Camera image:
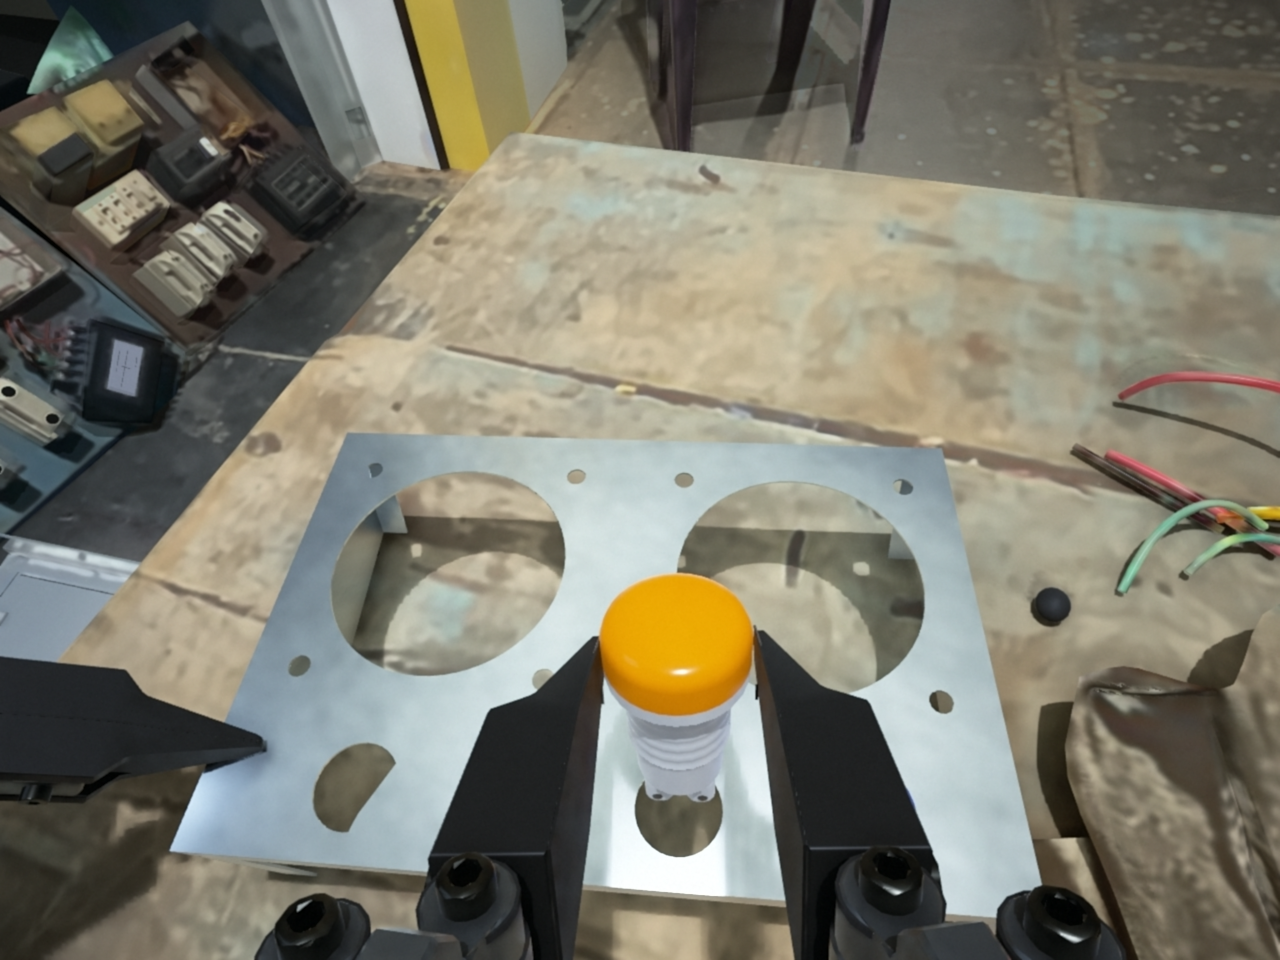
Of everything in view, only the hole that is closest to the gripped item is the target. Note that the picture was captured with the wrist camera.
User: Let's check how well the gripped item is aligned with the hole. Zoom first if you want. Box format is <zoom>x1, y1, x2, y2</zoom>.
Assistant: <zoom>520, 620, 830, 930</zoom>
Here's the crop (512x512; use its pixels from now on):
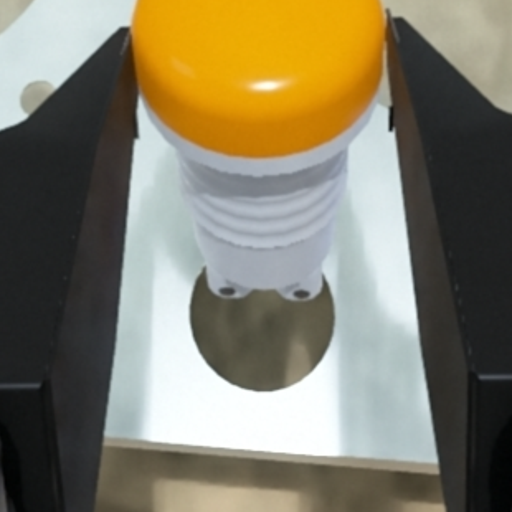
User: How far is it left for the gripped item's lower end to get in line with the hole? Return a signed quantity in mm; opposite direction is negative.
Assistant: 0.7
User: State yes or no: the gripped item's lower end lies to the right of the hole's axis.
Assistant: Yes
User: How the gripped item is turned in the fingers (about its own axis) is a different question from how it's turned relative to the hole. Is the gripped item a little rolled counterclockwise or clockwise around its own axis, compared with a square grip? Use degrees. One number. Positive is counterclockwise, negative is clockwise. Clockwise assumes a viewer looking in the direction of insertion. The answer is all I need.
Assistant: -3
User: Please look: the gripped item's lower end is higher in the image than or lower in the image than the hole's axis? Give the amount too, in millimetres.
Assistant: Higher, 0.2 mm
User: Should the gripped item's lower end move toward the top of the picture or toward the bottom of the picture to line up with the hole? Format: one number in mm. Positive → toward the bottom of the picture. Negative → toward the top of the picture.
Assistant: 0.2
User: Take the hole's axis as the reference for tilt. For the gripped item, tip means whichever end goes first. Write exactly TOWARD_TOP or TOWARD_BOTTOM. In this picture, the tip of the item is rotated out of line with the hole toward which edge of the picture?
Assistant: TOWARD_BOTTOM
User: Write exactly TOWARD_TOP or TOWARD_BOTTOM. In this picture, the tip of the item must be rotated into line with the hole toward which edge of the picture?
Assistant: TOWARD_TOP
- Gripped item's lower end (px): (265, 262)
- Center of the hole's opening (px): (261, 311)
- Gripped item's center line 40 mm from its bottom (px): (258, 57)
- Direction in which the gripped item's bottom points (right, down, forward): [0.05, 0.81, 0.58]
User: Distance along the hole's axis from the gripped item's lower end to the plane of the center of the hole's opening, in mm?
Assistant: Unclear when looking along the axis: probably 8 to 28 mm. A side view would help.
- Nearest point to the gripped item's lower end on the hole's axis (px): (260, 264)
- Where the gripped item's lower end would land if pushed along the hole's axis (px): (266, 310)
